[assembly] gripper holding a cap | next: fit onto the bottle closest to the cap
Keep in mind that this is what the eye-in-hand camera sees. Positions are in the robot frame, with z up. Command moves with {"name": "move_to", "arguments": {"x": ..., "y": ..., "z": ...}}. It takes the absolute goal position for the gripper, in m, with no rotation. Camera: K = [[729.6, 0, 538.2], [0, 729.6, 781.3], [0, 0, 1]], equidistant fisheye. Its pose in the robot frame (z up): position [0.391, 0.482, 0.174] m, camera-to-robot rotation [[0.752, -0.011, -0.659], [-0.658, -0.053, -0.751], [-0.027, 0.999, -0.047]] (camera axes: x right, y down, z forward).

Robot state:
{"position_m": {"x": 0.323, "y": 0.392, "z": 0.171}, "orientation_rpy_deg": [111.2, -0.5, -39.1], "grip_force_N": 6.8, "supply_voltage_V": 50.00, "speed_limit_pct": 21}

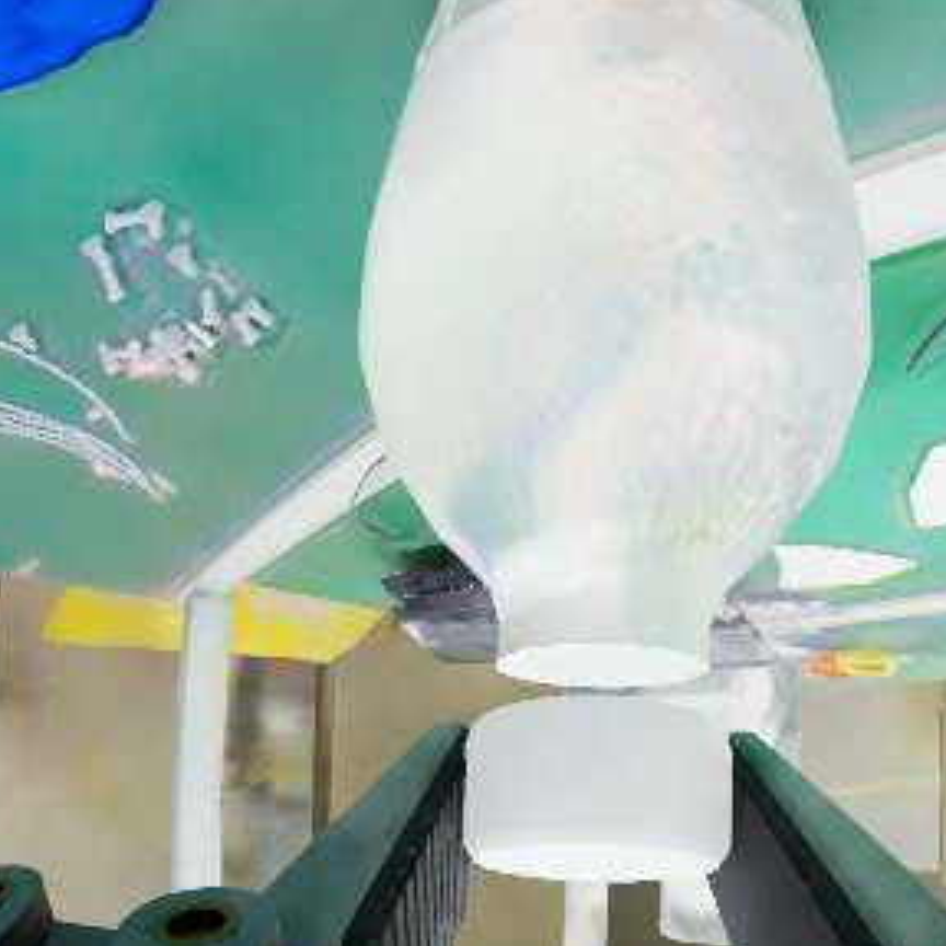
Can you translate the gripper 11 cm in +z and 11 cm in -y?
{"name": "move_to", "arguments": {"x": 0.323, "y": 0.282, "z": 0.281}}
